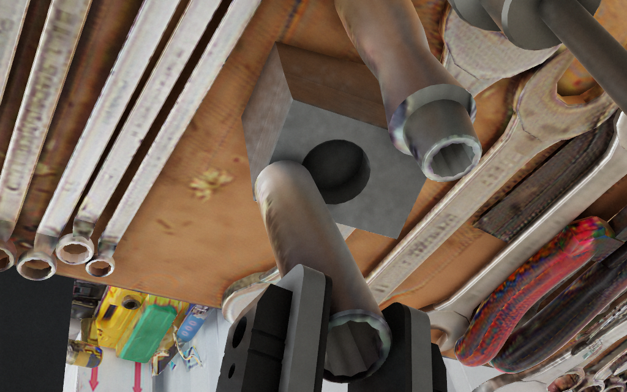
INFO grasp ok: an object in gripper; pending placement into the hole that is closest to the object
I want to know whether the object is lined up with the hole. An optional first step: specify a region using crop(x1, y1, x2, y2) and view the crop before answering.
crop(180, 70, 460, 350)
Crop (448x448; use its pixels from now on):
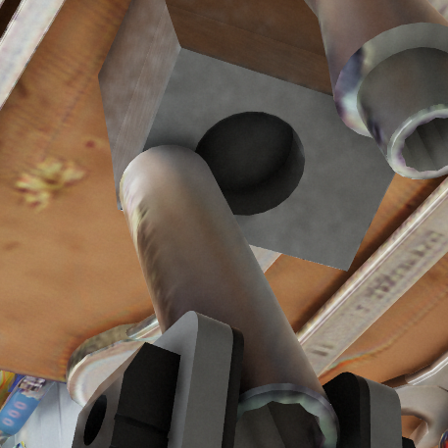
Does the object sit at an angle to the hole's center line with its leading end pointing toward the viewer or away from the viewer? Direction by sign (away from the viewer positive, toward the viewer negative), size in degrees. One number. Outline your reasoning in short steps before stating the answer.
If it were straight, the object would be seen about 27° from end-on
It's seen about 24° from end-on
Its back end leans 27 - 24 = 3° toward the viewer, so its leading end points away from the viewer
So: 3
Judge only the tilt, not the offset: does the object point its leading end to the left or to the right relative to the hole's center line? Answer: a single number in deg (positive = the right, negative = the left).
-4
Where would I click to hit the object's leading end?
[166, 189]
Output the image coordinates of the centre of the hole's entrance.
[248, 164]
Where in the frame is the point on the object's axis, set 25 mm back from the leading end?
[188, 241]
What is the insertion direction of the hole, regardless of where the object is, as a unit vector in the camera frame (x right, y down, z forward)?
[-0.14, -0.45, 0.88]
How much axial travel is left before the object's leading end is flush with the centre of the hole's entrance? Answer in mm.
1.5 mm
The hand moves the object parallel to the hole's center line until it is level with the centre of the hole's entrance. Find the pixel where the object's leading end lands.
[166, 186]
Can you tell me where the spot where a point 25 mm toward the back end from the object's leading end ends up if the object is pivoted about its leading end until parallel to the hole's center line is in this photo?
[180, 250]
